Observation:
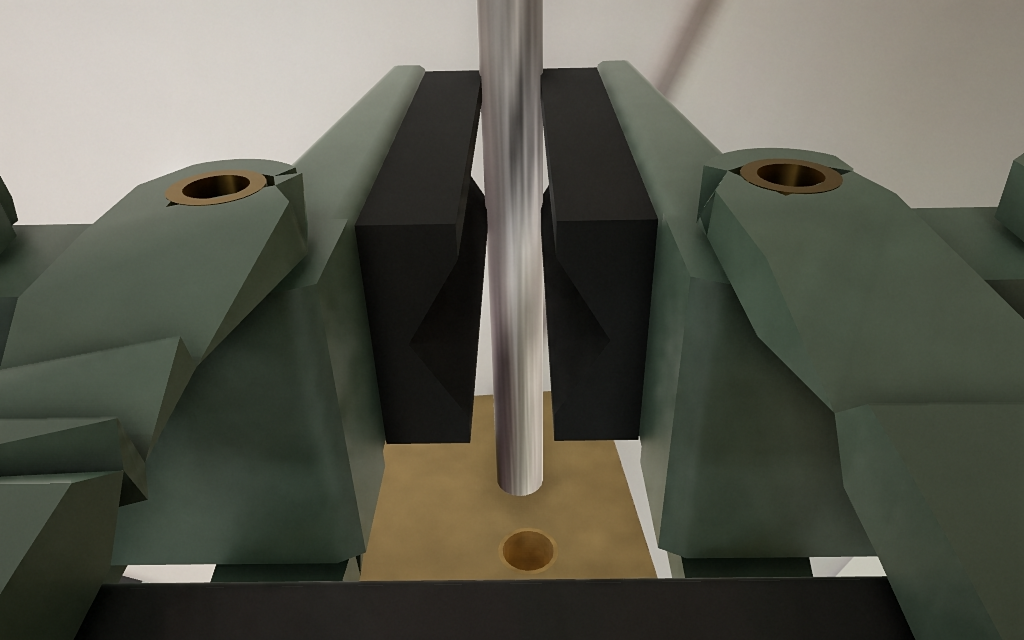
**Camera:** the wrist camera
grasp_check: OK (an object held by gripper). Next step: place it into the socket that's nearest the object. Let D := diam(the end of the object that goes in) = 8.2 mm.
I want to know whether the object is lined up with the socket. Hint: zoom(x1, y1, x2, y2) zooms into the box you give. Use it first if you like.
zoom(380, 310, 680, 610)
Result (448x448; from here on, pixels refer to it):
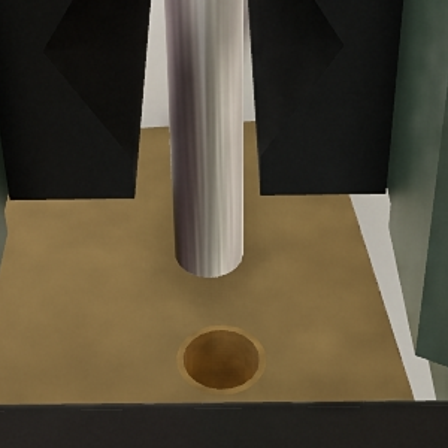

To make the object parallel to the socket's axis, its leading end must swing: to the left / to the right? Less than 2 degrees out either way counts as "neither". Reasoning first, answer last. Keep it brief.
Leading end at (209, 255)
20 mm back along its center line: (206, 120)
If it were straight, that would be at (207, 119)
The difference has a component of 1.5 px to the left
At about 9.04 px/mm, that's 1.5 / 9.04 = 0.2 mm
Its tail end leans asin(0.2 / 20) = 1° that way, so its leading end points to the right
Answer: neither

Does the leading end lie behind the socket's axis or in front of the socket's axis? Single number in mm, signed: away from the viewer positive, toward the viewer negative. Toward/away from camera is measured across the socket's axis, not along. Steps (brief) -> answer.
Leading end at (209, 255), socket at (221, 358)
Gap along the axis ≈ 13.7 mm
Pushed straight in, it lands at (209, 336)
Its miss has a component of 22.1 px away from the viewer
Scale that way ≈ 6.16 px/mm
Offset = 22.1 / 6.16 = 3.6 mm
Answer: +3.6

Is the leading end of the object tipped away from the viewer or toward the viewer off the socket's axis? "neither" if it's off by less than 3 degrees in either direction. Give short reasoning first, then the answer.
Leading end at (209, 255)
20 mm back along its center line: (206, 120)
If it were straight, that would be at (207, 119)
The difference has a component of 1.1 px toward the viewer
At about 5.32 px/mm, that's 1.1 / 5.32 = 0.2 mm
Its tail end leans asin(0.2 / 20) = 1° that way, so its leading end points away from the viewer
Answer: neither
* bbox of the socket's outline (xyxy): [183, 329, 259, 389]
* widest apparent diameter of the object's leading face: 69 px
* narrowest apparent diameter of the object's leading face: 48 px
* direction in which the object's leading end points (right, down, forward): [0.02, 0.86, 0.51]
